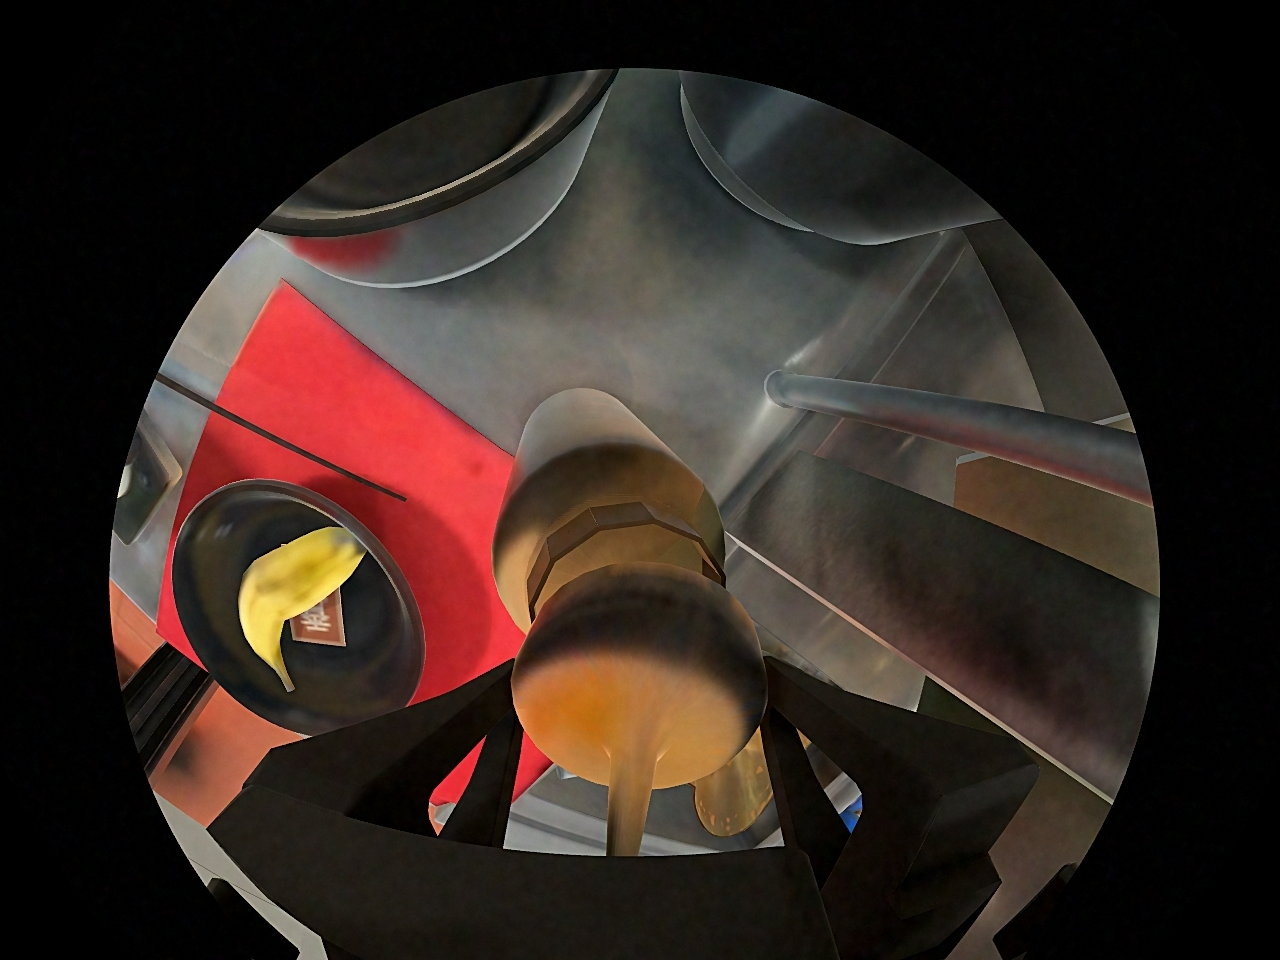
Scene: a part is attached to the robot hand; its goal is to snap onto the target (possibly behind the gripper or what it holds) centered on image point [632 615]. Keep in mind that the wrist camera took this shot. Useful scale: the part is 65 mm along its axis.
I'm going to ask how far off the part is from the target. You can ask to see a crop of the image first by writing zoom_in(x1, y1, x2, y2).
zoom_in(430, 440, 900, 910)
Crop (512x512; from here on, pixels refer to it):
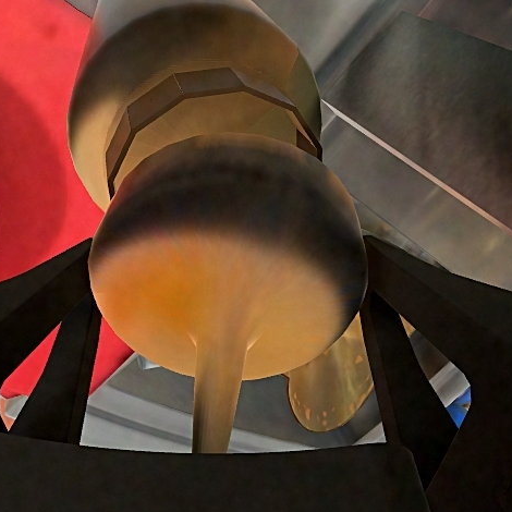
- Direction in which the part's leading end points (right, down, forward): [0.01, -0.26, 0.97]
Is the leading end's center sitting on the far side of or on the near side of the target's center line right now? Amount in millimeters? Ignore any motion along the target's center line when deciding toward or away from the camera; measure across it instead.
9.8 mm to the far side
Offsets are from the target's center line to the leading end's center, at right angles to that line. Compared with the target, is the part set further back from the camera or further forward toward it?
Further back
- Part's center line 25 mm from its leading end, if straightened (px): (264, 316)
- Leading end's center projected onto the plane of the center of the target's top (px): (222, 224)
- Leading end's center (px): (232, 247)
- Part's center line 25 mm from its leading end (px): (232, 319)
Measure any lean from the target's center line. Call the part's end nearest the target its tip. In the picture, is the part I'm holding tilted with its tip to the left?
No
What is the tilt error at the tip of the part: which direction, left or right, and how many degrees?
Right, 14°
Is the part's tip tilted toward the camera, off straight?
No.
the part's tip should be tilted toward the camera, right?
yes
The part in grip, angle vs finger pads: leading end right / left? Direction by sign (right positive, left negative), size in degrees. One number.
1
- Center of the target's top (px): (221, 190)
